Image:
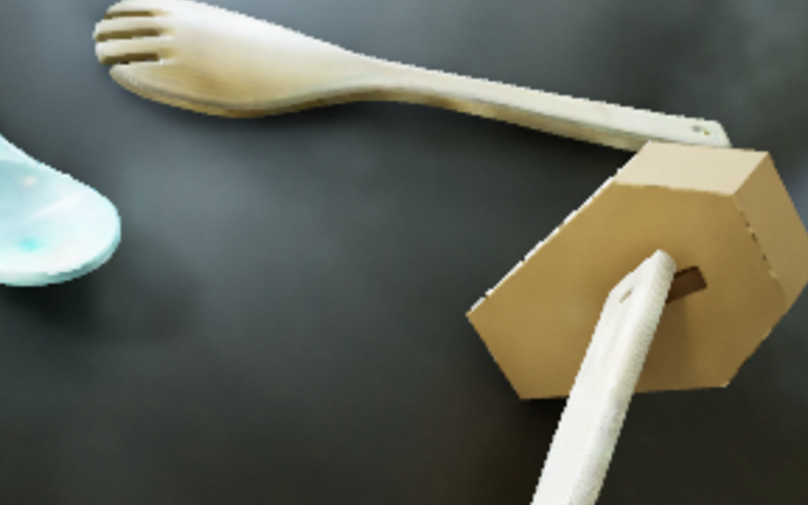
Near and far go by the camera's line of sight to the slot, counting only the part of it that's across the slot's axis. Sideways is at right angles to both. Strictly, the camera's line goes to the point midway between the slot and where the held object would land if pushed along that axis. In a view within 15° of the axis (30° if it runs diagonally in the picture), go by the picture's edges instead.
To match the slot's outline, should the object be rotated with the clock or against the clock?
with

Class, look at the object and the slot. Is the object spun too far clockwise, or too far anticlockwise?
anticlockwise

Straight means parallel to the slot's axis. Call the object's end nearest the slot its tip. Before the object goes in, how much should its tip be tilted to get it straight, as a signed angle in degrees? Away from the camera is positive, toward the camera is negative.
-8°

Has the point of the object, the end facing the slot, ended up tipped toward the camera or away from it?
Away from it

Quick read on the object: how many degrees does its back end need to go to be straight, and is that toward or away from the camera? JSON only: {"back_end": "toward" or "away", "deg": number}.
{"back_end": "away", "deg": 8}

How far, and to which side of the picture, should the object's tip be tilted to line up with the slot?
10° to the right

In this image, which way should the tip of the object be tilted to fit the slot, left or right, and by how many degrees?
Right, 10 degrees

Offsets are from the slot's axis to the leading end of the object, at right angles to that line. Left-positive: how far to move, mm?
-9 mm
